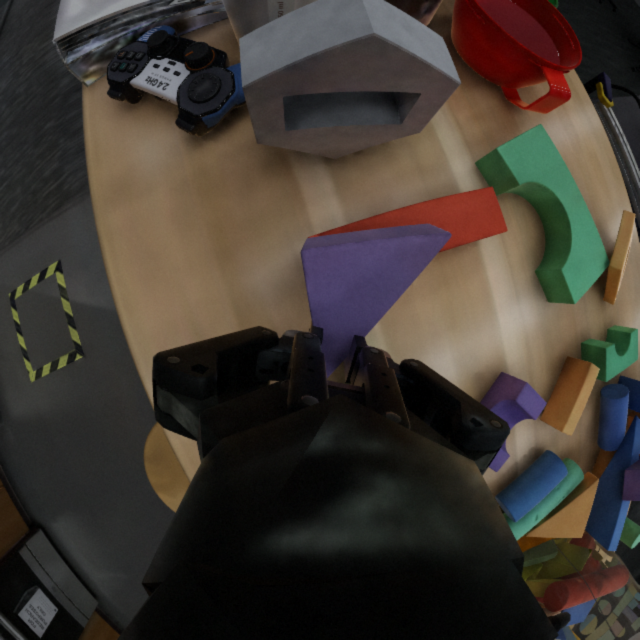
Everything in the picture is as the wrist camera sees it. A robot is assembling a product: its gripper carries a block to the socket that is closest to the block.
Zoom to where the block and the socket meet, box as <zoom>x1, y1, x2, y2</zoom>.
<zoom>170, 30, 550, 410</zoom>
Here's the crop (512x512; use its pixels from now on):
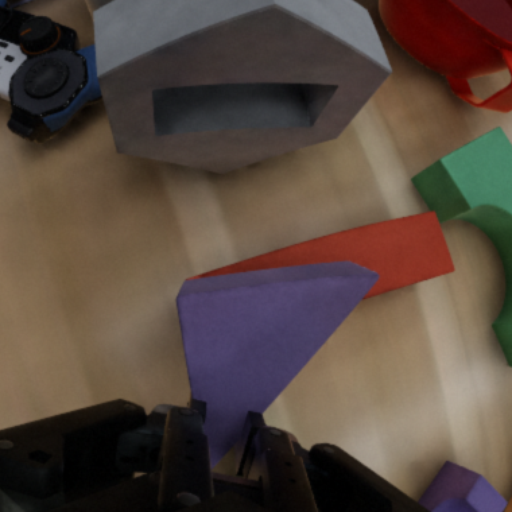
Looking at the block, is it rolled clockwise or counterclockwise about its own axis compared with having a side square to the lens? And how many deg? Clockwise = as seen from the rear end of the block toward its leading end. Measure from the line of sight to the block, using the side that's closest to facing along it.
6.3° clockwise
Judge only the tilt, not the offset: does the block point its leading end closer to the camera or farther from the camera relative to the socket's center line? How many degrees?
17.3° closer
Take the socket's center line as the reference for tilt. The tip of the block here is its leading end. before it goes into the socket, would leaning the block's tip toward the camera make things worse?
yes
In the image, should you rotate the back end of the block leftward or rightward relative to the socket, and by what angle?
Rightward, 2.1°
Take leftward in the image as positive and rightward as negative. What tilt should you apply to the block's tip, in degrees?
2.1°
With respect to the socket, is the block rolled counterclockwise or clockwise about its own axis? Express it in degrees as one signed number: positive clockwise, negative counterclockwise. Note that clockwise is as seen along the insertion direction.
-8.6
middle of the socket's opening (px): x=242, y=107
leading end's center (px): x=273, y=274
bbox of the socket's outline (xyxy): [152, 85, 339, 136]
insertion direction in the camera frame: [-0.14, -0.98, -0.10]
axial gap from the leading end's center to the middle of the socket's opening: 76.1 mm
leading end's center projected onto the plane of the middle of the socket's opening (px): x=242, y=107
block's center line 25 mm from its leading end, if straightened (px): x=282, y=337
